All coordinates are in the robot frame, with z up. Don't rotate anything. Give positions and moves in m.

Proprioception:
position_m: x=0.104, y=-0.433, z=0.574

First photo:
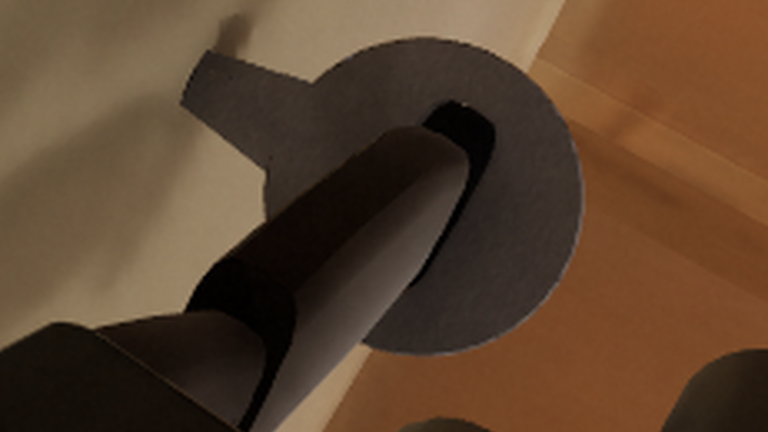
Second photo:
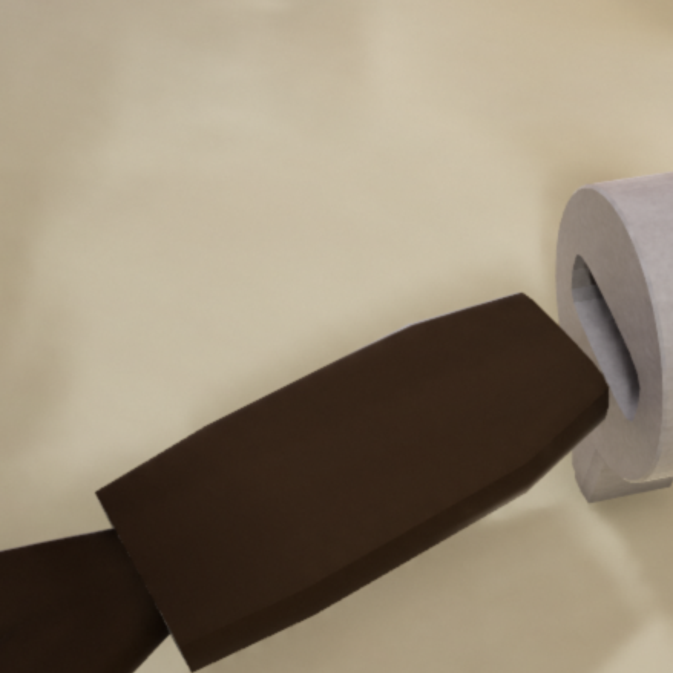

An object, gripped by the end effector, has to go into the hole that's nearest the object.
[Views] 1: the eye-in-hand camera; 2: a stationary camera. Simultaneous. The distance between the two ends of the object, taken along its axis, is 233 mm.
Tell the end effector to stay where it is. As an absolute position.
x=0.104, y=-0.433, z=0.574
